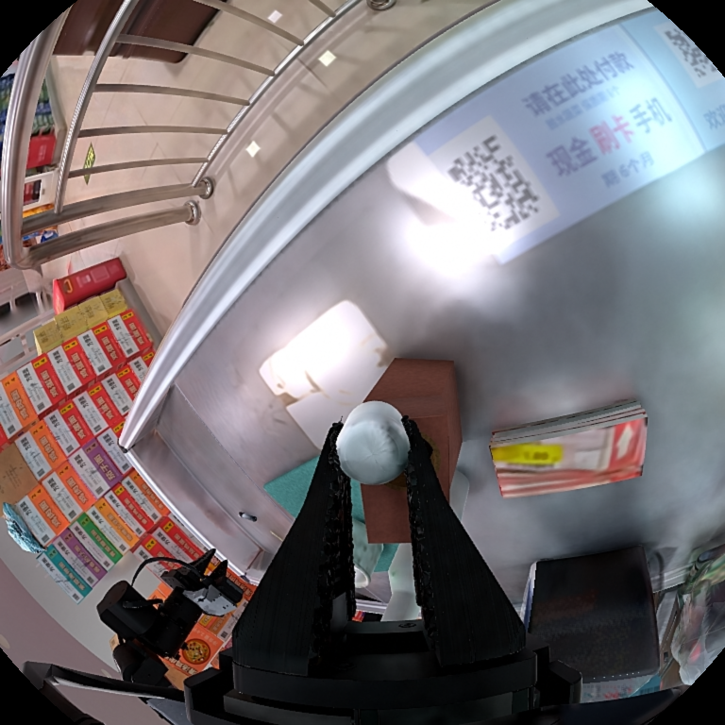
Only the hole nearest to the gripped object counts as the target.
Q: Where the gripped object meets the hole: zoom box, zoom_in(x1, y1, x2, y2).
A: zoom_in(250, 310, 450, 510)
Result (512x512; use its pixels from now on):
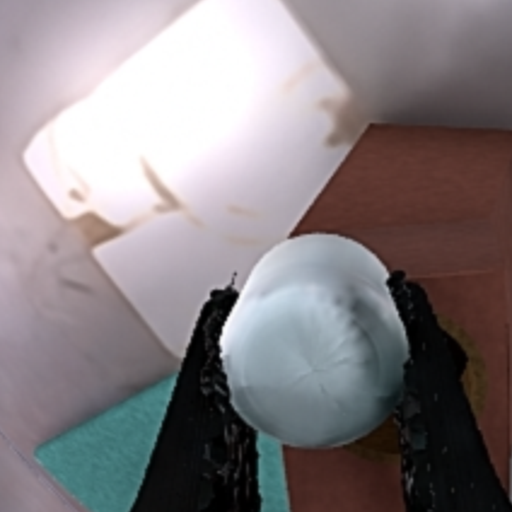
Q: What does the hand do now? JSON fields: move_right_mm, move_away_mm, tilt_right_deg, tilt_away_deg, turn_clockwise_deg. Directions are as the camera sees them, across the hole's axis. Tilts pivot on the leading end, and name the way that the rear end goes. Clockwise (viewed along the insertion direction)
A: {"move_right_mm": 14.3, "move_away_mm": 14.3, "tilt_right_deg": -4, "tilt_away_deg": 6, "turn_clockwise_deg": 0}
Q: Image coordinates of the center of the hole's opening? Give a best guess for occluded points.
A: (397, 388)
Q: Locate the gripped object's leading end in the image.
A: (319, 309)
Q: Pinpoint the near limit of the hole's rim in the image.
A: (411, 317)
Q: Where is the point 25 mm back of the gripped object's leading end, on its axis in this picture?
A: (313, 364)
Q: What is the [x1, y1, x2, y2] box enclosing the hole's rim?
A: [320, 317, 474, 453]
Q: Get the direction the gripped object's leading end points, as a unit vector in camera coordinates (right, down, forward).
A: [0.07, -0.06, 1.00]
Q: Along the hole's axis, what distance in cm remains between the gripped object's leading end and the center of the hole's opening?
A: 0.73 cm
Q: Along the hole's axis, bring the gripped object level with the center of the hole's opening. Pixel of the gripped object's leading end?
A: (325, 293)
